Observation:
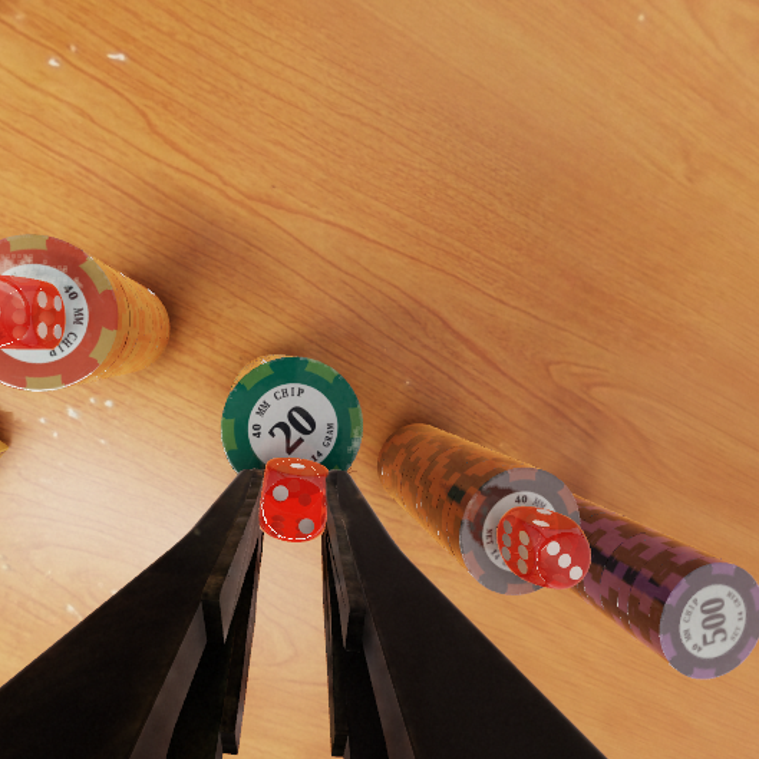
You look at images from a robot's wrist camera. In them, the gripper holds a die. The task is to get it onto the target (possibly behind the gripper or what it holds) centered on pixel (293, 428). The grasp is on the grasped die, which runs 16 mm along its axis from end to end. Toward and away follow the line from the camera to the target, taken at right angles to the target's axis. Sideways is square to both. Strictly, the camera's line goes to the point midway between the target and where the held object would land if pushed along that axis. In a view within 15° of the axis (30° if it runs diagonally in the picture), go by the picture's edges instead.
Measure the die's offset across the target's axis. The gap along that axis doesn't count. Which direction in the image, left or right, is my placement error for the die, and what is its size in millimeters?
Left, 6.2 mm
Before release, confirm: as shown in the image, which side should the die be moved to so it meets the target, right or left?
Right
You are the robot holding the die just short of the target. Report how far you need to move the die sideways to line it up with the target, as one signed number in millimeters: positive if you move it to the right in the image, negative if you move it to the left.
+6.2 mm
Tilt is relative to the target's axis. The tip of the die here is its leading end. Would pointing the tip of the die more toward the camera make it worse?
No
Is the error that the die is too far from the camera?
Yes
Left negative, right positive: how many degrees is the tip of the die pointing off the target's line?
6°
